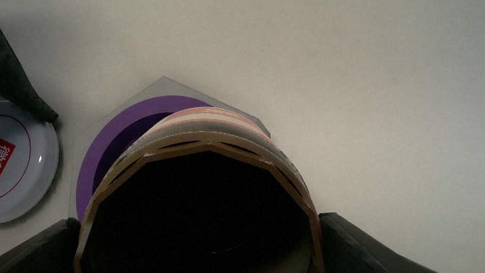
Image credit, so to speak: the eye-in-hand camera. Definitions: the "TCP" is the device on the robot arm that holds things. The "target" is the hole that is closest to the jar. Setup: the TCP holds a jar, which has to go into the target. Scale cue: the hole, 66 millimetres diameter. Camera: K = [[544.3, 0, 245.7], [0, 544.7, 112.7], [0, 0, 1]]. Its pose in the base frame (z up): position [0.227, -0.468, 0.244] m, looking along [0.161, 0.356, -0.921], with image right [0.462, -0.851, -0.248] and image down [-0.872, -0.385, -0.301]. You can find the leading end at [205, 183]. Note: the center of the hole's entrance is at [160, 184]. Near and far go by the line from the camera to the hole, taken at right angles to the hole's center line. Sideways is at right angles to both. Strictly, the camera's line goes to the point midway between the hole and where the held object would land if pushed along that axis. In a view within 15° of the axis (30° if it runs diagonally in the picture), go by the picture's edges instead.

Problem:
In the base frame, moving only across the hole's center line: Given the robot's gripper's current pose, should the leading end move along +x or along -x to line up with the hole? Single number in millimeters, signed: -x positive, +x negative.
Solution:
9
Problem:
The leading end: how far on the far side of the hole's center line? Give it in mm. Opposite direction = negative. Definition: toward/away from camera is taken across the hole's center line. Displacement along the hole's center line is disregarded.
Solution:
-24
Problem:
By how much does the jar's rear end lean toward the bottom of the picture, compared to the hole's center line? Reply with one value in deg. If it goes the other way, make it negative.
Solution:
11
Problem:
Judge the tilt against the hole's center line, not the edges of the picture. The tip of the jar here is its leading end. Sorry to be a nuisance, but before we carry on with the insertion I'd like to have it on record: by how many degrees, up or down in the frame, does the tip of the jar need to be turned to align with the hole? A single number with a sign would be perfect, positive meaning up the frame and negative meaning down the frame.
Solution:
-11°
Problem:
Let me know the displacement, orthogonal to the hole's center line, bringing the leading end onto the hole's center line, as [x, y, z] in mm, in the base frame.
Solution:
[-9.1, 24.3, 0.0]
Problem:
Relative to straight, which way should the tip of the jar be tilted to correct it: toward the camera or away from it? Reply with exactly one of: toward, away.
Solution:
toward
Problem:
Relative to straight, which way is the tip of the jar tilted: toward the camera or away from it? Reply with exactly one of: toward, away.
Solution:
away
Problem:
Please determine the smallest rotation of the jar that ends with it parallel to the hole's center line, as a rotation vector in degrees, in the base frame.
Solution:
[-26, 11, 0]
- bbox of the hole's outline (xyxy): [92, 112, 233, 263]
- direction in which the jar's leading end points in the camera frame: [-0.06, -0.07, 1.00]
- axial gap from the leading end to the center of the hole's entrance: 15 mm
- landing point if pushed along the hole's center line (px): [216, 190]
